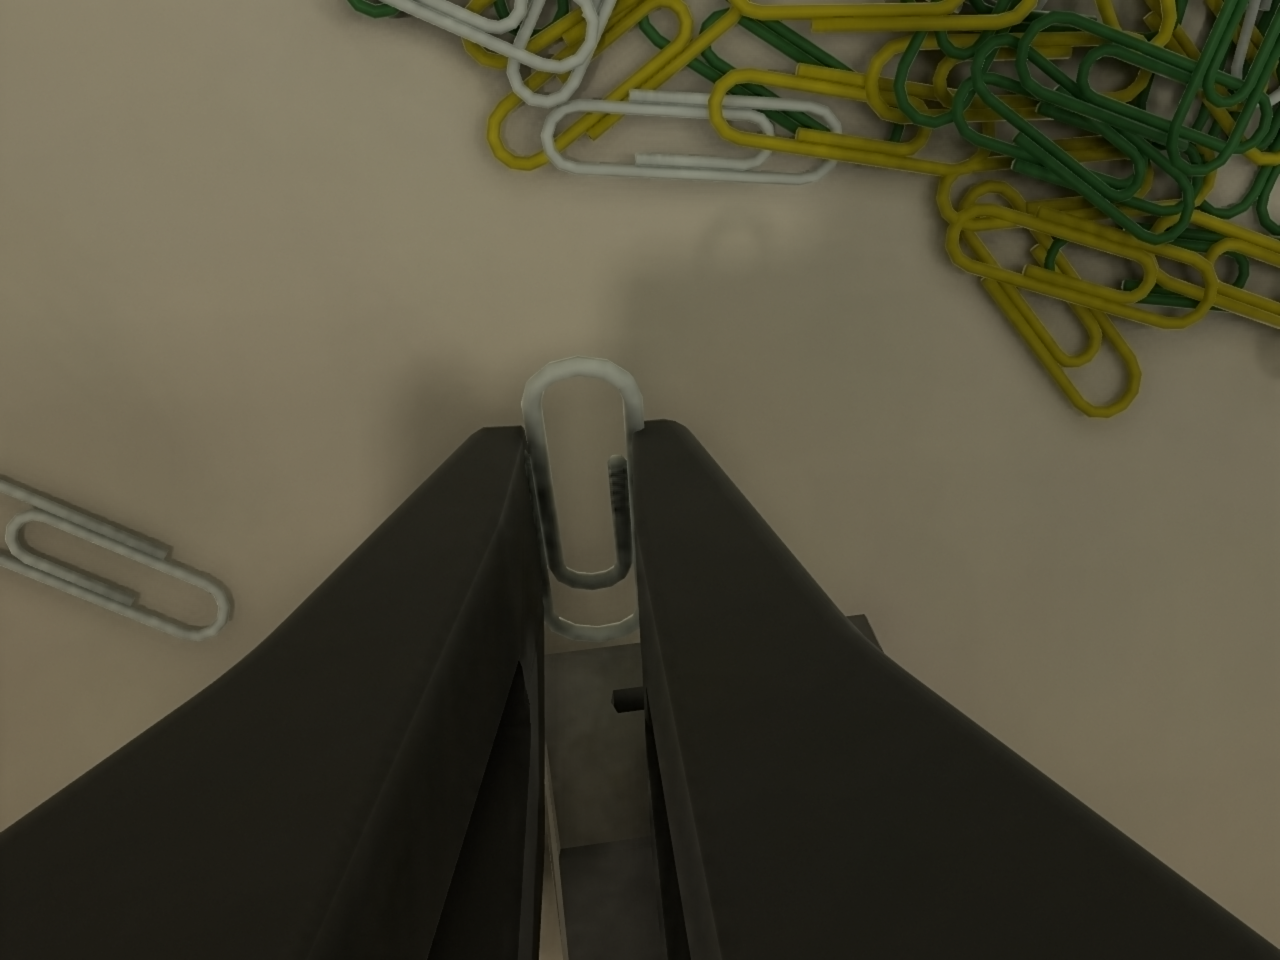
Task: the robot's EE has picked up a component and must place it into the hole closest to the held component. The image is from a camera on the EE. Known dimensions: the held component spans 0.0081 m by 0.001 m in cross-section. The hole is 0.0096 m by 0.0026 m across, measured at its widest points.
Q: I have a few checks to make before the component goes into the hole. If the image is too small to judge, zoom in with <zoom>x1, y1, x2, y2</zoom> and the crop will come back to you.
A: <zoom>120, 120, 880, 880</zoom>
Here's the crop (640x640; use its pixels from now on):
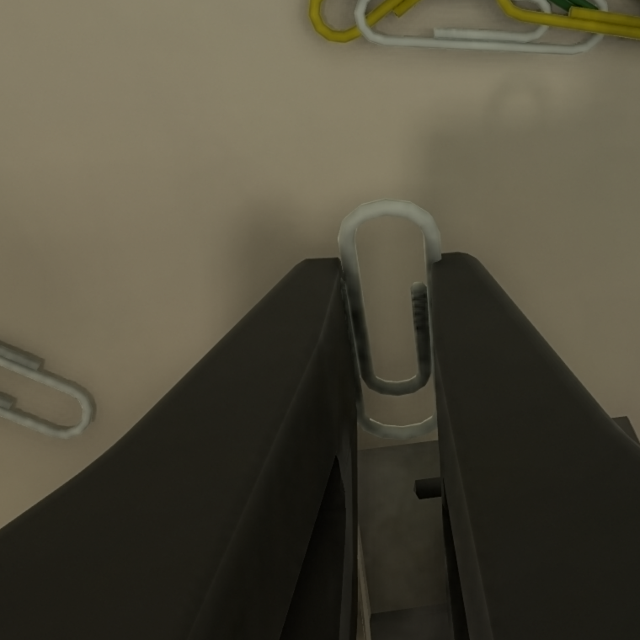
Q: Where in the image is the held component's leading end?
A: (403, 436)
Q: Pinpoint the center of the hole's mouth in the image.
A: (466, 483)
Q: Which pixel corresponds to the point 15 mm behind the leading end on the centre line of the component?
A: (391, 332)
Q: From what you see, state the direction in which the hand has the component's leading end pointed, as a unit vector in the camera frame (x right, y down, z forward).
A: [0.04, 0.62, 0.79]
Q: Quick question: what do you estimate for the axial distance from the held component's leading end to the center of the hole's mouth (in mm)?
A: 6.0
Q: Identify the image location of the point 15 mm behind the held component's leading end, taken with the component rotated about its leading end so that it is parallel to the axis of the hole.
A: (393, 288)
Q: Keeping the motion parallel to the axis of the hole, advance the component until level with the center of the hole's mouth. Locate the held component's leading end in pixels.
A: (406, 489)
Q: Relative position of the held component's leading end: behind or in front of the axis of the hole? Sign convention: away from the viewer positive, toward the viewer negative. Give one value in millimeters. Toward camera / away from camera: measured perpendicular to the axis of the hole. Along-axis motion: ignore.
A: -0.4
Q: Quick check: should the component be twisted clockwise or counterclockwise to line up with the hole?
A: counterclockwise
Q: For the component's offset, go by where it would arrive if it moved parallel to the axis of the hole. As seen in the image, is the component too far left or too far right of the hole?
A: Too far left
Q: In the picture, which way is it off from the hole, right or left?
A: left
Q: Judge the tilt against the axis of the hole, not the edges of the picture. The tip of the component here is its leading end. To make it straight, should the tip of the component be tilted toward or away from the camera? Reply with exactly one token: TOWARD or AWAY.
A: TOWARD
